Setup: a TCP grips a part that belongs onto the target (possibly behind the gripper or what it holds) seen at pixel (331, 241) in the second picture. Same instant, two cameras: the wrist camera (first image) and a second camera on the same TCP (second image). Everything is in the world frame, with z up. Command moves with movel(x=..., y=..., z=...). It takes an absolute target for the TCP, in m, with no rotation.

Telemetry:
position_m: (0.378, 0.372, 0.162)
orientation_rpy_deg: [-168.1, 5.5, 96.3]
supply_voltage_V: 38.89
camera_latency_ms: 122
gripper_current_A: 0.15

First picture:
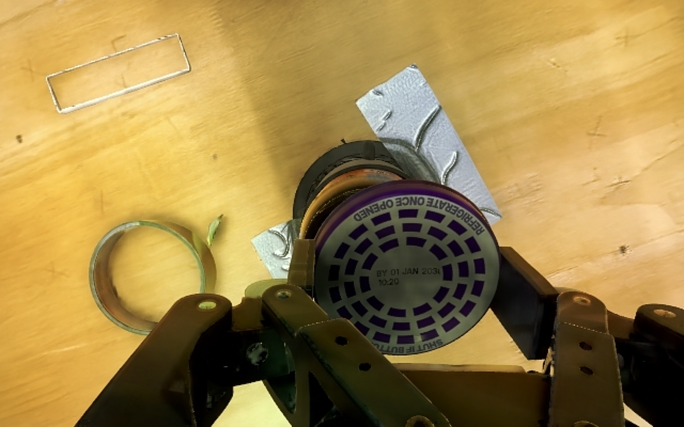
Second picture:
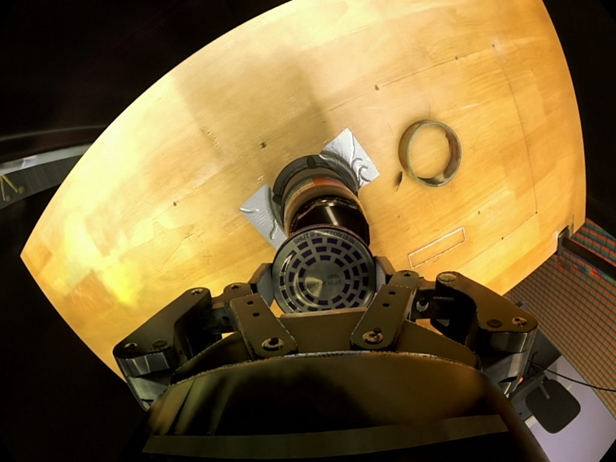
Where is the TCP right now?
(0.378, 0.372, 0.162)
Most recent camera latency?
122 ms
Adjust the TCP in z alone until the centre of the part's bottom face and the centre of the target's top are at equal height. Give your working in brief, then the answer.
Now at (0.378, 0.372, 0.162)
Move by (0.000, 0.000, -0.036)
x: 0.378 + 0.000 = 0.378
y: 0.372 + 0.000 = 0.372
z: 0.162 - 0.036 = 0.126
=> movel(x=0.378, y=0.372, z=0.126)
